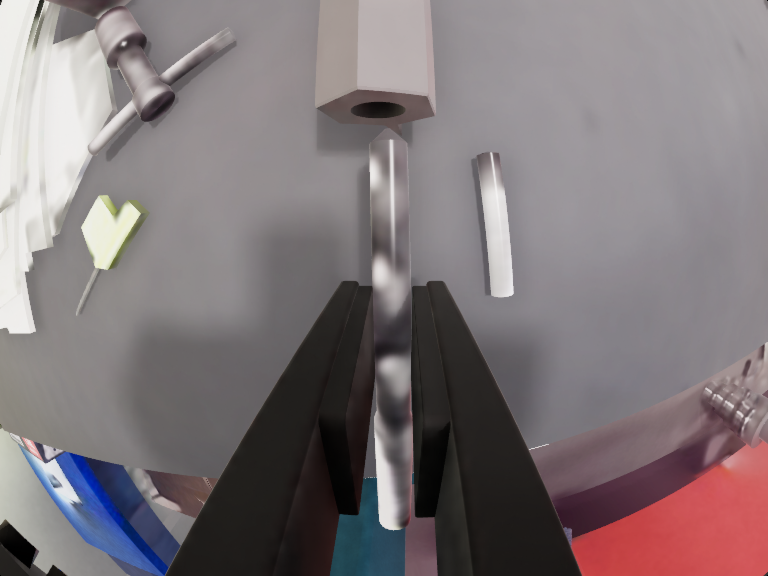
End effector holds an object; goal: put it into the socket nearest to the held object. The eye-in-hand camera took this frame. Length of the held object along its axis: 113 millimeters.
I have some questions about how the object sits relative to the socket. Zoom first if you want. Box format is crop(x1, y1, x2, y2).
crop(250, 50, 470, 270)
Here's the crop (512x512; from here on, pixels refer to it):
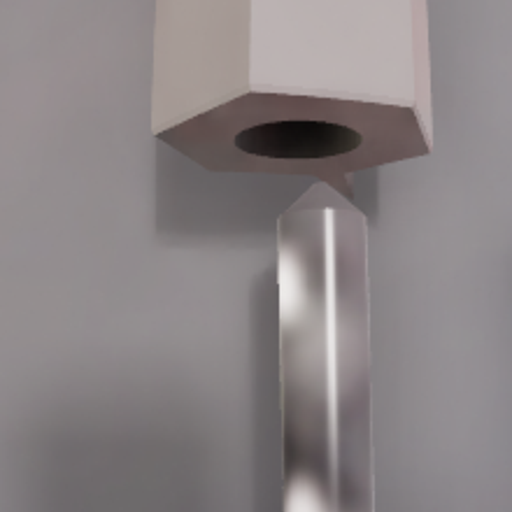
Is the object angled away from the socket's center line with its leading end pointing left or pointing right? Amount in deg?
1° left
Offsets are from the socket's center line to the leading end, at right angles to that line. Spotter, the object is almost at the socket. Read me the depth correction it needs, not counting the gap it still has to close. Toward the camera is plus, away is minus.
+1.5 mm
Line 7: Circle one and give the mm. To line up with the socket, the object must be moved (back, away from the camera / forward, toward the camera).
Forward, toward the camera, 1.5 mm
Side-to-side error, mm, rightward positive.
2.0 mm
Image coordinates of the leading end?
x=320, y=183
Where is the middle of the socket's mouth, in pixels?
x=298, y=140
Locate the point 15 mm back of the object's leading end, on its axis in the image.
x=325, y=343
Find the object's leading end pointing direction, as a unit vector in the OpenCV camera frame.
[-0.02, -0.98, -0.21]
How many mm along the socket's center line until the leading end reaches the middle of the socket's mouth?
3.7 mm
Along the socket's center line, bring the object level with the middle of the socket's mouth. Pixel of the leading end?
x=320, y=145
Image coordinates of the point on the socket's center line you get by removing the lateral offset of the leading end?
x=298, y=179
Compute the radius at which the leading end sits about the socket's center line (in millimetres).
2.5
